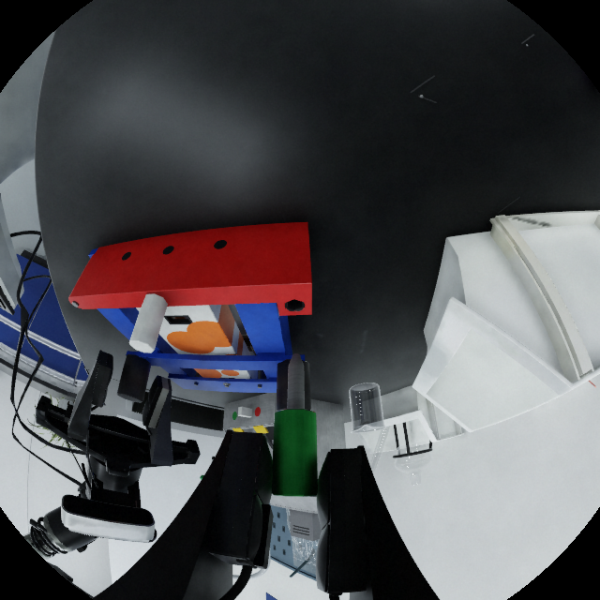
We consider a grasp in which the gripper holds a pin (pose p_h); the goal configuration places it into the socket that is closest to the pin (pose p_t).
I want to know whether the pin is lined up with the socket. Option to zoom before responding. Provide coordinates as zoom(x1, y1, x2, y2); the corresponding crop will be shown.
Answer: zoom(200, 260, 390, 450)
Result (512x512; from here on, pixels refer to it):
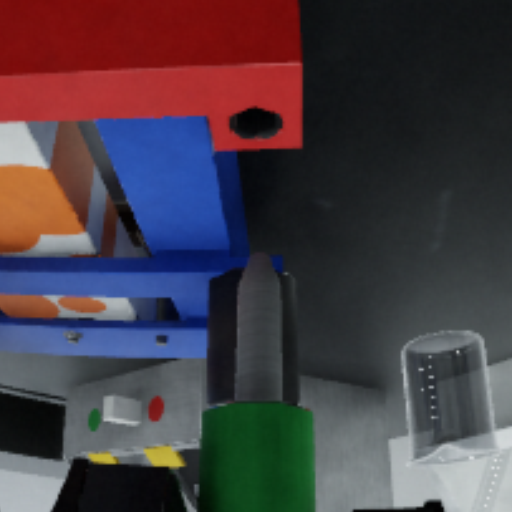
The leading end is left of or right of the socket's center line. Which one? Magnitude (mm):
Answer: Right, 0.5 mm
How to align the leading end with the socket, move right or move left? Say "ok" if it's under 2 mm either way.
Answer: ok
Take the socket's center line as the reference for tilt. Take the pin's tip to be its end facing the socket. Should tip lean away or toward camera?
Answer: toward
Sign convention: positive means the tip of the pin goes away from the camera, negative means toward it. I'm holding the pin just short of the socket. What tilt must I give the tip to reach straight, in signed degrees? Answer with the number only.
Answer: -6
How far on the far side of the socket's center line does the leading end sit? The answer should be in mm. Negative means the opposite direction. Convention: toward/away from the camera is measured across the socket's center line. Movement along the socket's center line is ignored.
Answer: -4.6
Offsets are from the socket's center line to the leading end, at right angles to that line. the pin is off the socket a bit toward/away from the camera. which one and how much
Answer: toward, 4.6 mm
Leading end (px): (260, 256)
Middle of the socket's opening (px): (255, 125)
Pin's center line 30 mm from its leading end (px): (257, 458)
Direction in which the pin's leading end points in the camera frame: [0.00, -0.74, 0.67]
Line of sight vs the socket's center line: 55°
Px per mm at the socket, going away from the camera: 3.3
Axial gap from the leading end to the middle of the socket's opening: 26.6 mm
